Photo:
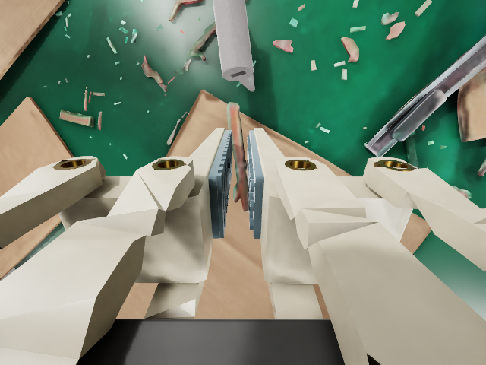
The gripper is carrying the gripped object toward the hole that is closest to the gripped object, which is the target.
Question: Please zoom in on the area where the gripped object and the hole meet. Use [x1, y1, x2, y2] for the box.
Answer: [130, 0, 290, 160]
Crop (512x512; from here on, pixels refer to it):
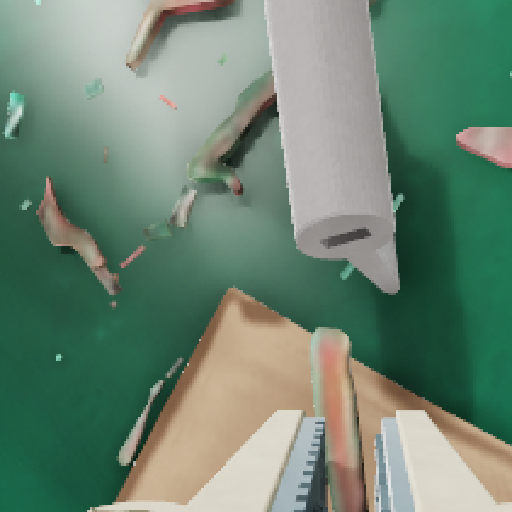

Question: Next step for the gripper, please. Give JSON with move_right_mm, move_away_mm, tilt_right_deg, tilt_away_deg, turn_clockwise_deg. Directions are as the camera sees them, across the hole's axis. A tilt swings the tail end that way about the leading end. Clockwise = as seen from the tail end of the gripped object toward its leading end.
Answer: {"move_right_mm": 5.2, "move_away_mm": 9.0, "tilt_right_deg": 0, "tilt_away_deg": 15, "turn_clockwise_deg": -9}

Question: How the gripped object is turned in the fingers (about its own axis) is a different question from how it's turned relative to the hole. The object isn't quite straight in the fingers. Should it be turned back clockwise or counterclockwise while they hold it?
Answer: It should be turned back clockwise, 10.3 degrees.

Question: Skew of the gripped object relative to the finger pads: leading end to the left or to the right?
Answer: Left

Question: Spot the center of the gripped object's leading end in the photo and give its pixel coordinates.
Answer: [326, 328]

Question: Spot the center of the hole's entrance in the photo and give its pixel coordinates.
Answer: [345, 238]

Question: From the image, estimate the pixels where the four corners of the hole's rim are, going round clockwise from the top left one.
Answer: [318, 240], [366, 227], [372, 235], [326, 248]

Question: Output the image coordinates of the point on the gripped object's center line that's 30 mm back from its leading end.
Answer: [348, 501]

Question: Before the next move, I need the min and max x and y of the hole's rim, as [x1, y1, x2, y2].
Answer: [318, 227, 372, 248]

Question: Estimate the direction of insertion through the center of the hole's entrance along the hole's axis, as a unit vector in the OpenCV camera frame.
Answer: [-0.13, -0.99, -0.06]

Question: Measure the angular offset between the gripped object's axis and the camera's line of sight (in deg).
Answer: 58.0°

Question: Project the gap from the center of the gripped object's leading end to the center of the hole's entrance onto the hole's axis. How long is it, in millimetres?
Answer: 17.8 mm

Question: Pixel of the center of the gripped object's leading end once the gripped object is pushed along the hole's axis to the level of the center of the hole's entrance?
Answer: [312, 218]
